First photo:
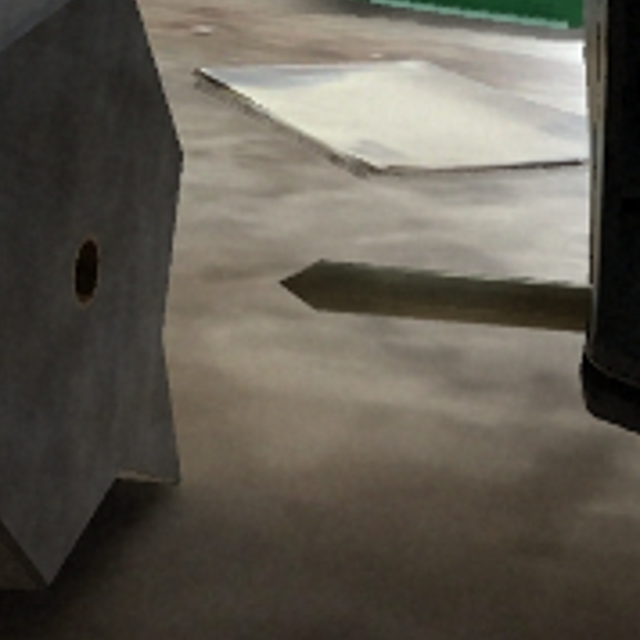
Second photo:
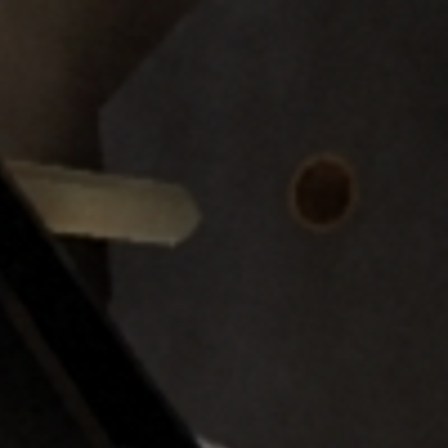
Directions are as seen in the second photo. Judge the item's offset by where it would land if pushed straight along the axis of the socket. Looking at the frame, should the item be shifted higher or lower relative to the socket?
Higher
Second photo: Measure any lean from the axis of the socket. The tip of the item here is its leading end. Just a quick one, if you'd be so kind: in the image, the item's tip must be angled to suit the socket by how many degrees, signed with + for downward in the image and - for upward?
+5°
